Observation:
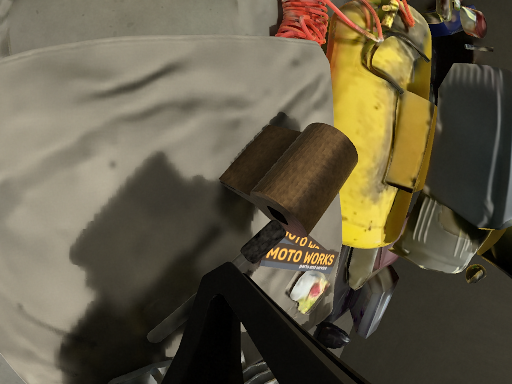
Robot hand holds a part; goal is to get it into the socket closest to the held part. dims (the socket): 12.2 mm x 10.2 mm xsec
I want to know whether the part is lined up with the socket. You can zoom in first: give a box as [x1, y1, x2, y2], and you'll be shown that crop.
[230, 190, 340, 300]
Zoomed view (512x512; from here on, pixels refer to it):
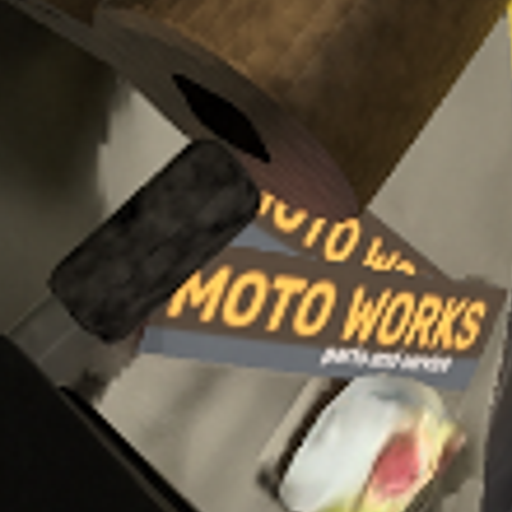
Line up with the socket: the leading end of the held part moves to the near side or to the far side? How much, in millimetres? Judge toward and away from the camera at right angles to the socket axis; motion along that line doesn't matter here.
far side, 9.6 mm
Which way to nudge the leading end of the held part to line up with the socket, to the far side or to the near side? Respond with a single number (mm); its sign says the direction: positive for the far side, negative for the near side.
9.6
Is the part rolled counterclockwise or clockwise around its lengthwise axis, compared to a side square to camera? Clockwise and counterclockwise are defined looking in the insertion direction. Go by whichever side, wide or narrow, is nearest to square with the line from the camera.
counterclockwise
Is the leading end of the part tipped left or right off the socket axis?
right
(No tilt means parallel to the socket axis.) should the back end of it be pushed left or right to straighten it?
right
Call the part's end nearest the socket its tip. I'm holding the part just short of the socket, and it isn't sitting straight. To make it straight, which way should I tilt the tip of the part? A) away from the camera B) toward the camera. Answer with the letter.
A
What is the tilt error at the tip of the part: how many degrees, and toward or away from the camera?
8° toward the camera
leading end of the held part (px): (239, 165)
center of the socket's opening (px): (222, 119)
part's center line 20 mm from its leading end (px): (74, 318)
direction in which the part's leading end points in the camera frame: [0.73, -0.67, 0.11]
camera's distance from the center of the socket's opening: 11.5 cm
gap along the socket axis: 4.9 mm
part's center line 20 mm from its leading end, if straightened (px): (98, 342)
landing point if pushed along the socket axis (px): (271, 124)
